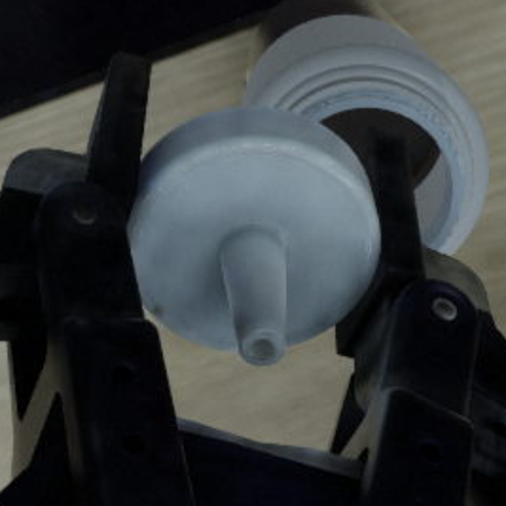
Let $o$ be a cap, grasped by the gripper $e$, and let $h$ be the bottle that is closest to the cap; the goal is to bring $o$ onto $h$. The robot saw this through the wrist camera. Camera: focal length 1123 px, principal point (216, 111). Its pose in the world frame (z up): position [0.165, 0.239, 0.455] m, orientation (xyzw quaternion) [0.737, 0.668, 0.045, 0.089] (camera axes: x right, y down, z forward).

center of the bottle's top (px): (366, 191)
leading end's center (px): (248, 215)
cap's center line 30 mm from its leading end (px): (261, 332)
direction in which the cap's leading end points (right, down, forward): [-0.03, -0.45, 0.89]
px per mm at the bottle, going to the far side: 5.5
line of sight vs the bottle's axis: 15.8 degrees
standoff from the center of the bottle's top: 19 mm
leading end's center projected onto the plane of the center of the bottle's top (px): (251, 185)
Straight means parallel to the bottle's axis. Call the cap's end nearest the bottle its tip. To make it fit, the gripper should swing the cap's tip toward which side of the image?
Right
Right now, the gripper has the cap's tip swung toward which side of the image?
Left
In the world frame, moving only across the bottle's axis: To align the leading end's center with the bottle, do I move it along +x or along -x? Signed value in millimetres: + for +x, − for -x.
3
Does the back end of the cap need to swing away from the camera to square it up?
No
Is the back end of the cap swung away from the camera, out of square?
Yes
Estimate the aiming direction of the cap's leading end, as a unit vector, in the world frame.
[-0.28, -0.05, -0.96]
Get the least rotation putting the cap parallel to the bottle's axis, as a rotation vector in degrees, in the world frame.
[3, -16, 0]
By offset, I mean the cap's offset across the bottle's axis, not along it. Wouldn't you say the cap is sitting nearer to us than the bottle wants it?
Yes
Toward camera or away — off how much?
3 mm toward the camera.
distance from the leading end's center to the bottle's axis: 20 mm
